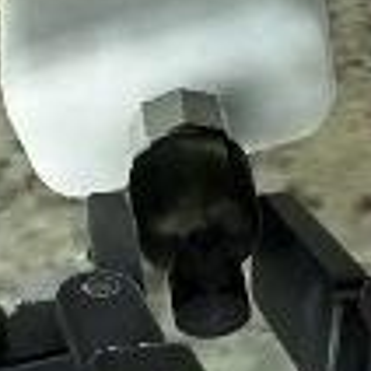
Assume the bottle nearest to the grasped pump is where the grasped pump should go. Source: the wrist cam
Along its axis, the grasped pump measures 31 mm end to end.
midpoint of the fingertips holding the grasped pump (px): (189, 240)
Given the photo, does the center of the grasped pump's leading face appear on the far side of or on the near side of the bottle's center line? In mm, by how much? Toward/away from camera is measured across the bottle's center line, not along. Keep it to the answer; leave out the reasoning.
3.0 mm to the far side
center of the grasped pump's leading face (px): (188, 176)
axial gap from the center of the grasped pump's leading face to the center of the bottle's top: 2.0 mm
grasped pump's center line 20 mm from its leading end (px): (203, 265)
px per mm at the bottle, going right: 5.4
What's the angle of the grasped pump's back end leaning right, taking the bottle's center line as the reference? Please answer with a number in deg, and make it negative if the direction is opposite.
-1
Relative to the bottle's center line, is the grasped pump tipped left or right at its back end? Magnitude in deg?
1° left
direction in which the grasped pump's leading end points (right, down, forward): [-0.02, -0.76, 0.65]
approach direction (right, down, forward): [-0.03, -0.74, 0.67]
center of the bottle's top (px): (184, 158)
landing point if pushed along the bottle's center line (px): (187, 168)
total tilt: 2°
